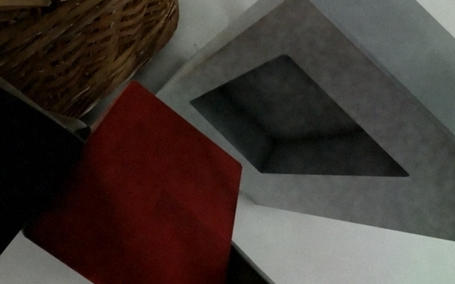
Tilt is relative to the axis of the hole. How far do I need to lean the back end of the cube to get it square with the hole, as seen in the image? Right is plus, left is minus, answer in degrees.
-13°

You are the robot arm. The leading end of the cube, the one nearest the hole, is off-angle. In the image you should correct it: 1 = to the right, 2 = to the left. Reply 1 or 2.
1

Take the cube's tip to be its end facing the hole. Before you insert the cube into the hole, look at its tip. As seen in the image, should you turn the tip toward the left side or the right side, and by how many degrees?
The right side, 13 degrees

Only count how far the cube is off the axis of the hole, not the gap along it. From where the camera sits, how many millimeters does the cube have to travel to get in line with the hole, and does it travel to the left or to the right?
34 mm, to the right

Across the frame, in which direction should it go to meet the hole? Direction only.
right

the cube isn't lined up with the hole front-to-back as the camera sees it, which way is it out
back, away from the camera

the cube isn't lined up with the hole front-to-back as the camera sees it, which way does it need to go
forward, toward the camera

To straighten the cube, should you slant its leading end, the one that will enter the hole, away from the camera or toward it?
toward
